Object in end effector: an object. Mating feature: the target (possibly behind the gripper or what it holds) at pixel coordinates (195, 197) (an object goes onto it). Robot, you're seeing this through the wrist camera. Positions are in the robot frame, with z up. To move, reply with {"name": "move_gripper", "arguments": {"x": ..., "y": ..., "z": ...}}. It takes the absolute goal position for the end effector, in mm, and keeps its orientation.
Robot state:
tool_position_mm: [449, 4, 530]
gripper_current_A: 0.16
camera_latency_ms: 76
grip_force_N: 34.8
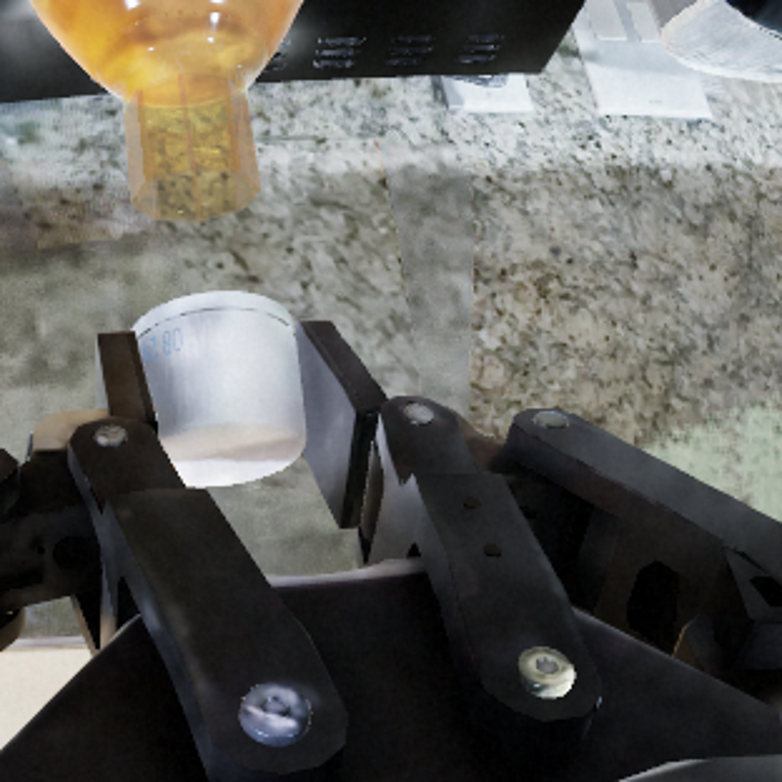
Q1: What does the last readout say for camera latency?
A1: 76 ms
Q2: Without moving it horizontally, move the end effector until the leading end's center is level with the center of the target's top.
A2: {"name": "move_gripper", "arguments": {"x": 449, "y": 4, "z": 501}}
